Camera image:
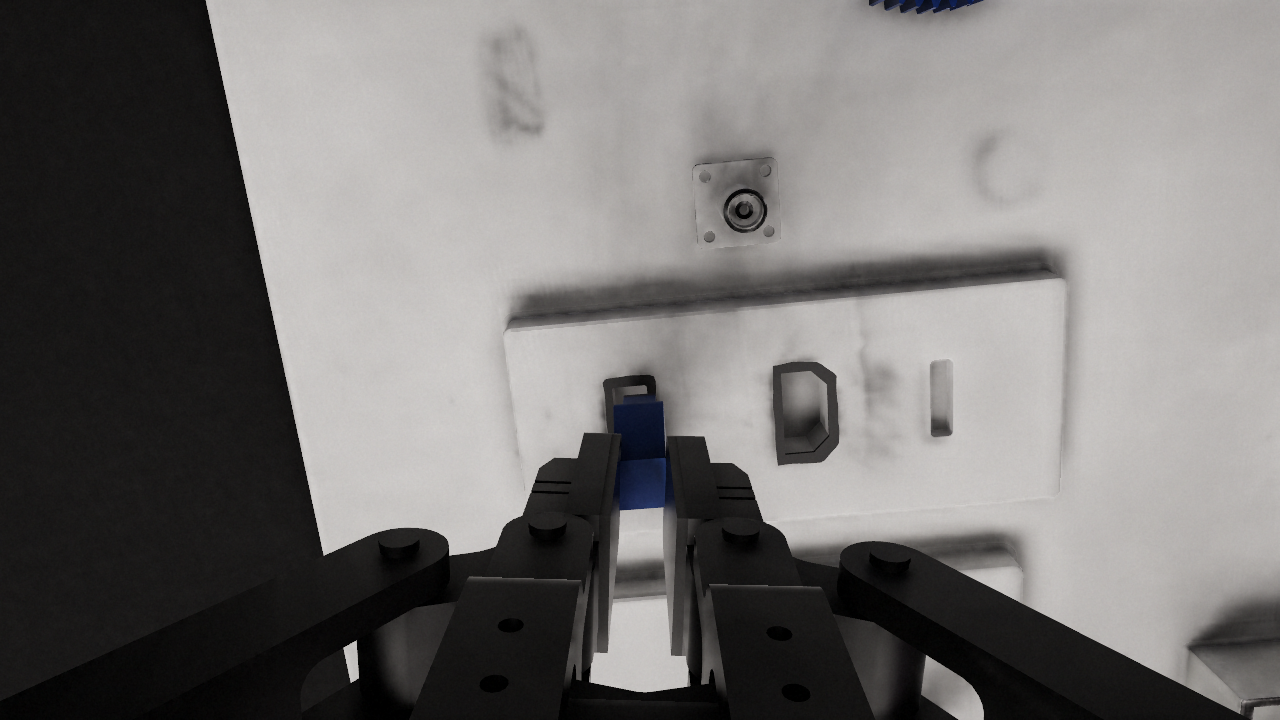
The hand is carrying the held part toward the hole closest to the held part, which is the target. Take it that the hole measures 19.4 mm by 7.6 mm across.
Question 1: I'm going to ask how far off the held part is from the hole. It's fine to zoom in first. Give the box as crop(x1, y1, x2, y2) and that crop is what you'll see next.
crop(540, 380, 710, 550)
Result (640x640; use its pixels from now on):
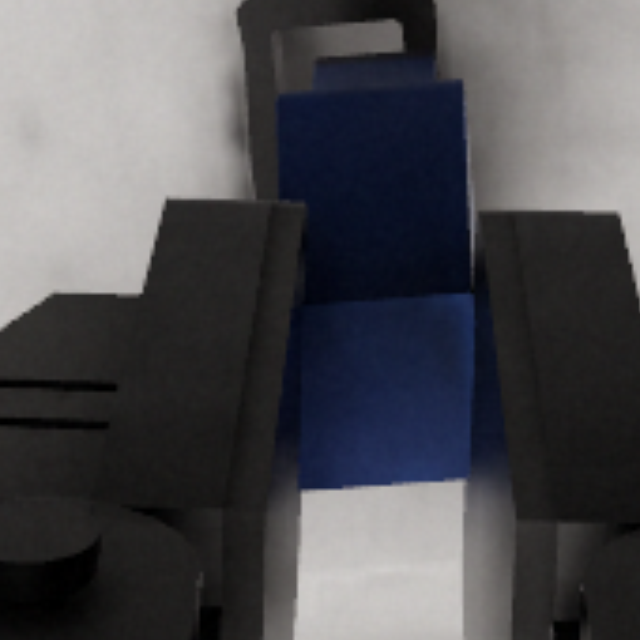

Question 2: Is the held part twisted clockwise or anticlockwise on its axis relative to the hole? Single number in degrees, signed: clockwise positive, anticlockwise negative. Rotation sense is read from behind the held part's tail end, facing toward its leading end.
1

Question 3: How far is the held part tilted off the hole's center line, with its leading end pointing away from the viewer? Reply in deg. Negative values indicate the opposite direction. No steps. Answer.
1

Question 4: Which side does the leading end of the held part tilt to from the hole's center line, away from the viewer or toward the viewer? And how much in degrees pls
away, 1 degree

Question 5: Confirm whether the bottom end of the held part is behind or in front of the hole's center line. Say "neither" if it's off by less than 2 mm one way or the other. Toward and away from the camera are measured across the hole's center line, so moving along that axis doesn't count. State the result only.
neither

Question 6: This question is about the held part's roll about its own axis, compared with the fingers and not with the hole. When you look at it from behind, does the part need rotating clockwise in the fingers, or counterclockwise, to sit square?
clockwise

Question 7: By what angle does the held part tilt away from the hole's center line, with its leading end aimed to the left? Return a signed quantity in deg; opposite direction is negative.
0

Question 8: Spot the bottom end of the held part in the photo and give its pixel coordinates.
(388, 209)

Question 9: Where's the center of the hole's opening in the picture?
(351, 185)

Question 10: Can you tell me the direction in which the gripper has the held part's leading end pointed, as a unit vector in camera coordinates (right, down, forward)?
[0.01, -0.26, 0.97]

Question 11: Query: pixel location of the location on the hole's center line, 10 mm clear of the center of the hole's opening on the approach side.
(349, 249)

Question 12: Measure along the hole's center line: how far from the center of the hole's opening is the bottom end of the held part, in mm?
3.8 mm

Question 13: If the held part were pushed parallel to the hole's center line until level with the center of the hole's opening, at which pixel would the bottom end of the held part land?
(388, 186)

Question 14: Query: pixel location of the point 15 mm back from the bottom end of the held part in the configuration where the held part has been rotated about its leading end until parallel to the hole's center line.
(388, 311)

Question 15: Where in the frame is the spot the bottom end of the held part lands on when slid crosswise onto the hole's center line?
(350, 208)

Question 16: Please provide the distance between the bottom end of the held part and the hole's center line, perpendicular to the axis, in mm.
2.1 mm

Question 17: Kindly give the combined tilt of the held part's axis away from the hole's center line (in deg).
1 degree
